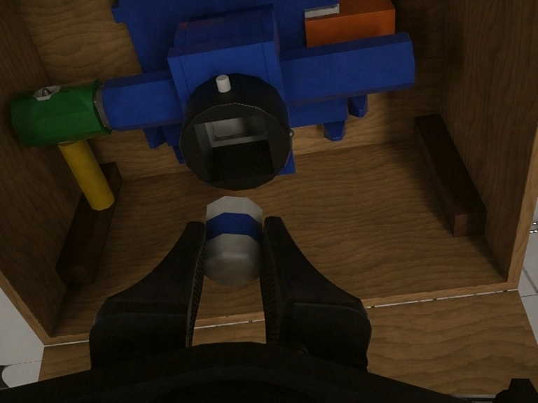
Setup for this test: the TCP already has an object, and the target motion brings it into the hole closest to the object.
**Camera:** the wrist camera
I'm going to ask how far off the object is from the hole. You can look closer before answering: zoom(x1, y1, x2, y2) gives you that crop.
zoom(100, 70, 390, 360)
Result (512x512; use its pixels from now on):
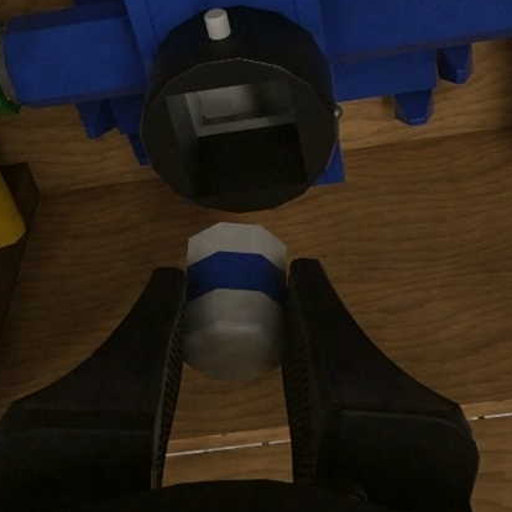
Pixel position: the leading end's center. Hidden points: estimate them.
(236, 247)
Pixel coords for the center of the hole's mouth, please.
(239, 141)
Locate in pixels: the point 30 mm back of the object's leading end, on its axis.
(233, 358)
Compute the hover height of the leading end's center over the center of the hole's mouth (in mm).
18.3 mm
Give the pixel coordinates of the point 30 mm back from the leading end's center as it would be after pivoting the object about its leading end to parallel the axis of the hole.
(232, 344)
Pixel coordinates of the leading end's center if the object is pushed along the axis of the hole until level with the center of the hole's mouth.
(237, 197)
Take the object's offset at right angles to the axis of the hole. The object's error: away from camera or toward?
Away from the camera.
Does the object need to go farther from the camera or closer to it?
Closer to the camera, by 16.9 mm.
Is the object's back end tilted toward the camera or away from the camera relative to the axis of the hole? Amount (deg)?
Away, 9°
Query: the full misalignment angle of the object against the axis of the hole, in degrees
9°
